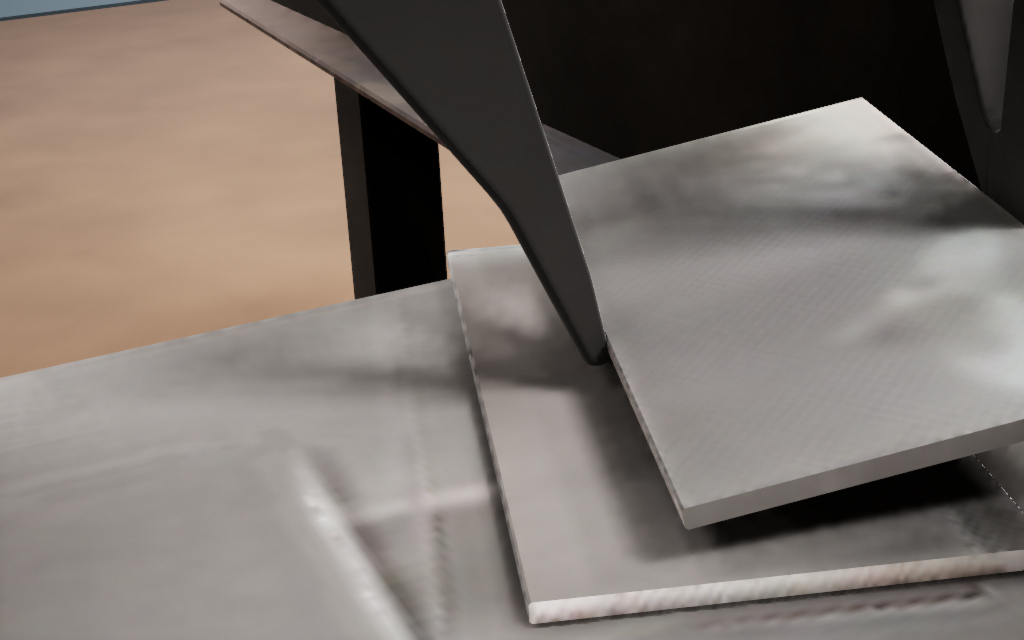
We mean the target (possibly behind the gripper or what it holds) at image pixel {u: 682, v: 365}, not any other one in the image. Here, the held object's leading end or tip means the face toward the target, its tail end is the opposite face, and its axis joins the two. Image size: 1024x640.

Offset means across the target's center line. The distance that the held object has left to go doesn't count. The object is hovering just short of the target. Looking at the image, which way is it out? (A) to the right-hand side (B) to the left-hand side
A

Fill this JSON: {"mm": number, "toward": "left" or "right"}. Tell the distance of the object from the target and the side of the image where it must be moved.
{"mm": 16.3, "toward": "left"}

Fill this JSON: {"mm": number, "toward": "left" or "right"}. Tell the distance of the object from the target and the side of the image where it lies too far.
{"mm": 16.3, "toward": "right"}

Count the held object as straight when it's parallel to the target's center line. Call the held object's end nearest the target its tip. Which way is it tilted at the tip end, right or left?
right

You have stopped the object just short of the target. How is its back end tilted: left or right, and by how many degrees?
Left, 10°

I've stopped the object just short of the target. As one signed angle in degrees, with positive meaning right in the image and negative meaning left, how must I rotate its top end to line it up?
10°

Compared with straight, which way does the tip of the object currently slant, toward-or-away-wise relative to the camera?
Away from the camera

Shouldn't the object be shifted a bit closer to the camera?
Yes

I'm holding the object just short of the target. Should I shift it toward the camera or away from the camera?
I should shift it toward the camera.
